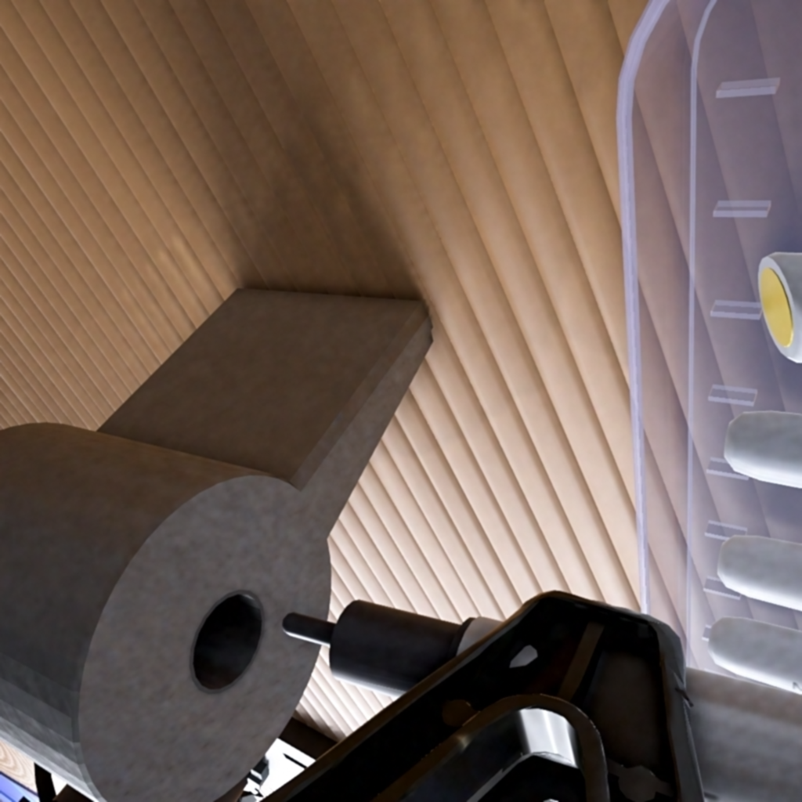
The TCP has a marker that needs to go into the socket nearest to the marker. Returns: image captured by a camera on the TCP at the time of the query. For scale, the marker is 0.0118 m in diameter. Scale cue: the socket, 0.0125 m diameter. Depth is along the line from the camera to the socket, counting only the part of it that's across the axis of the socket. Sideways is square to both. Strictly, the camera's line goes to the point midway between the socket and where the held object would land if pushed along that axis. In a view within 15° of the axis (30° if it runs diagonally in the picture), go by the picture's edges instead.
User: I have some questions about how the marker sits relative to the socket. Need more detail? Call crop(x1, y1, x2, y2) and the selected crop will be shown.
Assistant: crop(80, 372, 510, 802)
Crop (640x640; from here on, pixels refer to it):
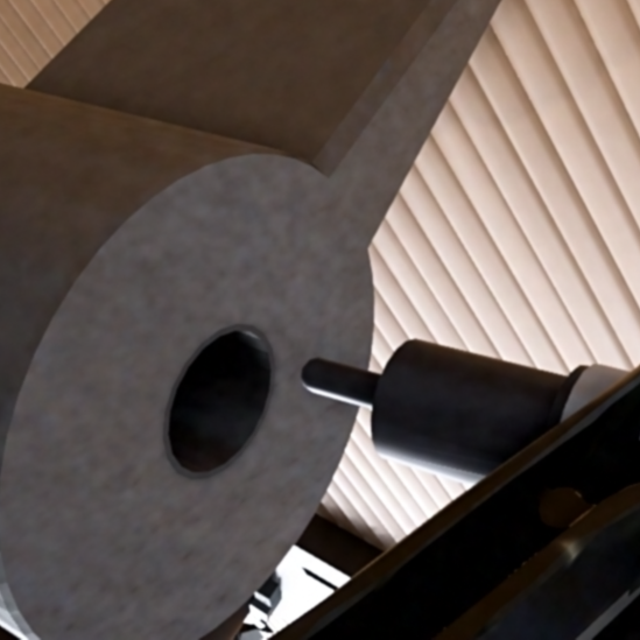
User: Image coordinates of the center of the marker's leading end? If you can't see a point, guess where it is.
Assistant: [303, 370]
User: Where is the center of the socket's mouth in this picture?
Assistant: [222, 400]
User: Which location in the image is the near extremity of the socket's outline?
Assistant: [178, 385]
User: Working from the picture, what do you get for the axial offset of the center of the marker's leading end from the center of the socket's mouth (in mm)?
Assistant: 10.1
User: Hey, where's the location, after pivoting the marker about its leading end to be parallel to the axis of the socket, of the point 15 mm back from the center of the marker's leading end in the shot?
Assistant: [457, 428]
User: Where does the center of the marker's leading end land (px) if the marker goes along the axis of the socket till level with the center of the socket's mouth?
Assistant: [215, 337]
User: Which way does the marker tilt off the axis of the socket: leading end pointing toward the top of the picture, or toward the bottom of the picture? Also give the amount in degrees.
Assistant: 4.1° down
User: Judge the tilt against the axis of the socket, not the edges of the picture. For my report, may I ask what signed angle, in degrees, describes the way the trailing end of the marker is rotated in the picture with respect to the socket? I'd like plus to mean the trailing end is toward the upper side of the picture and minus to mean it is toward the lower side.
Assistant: +4.1°
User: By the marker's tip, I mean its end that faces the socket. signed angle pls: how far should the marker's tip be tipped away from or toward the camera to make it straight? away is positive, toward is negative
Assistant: +2.5°
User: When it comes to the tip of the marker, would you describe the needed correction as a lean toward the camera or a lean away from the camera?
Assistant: Away
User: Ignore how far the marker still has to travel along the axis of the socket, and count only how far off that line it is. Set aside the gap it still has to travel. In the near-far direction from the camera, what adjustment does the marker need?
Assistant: Move it farther from the camera.
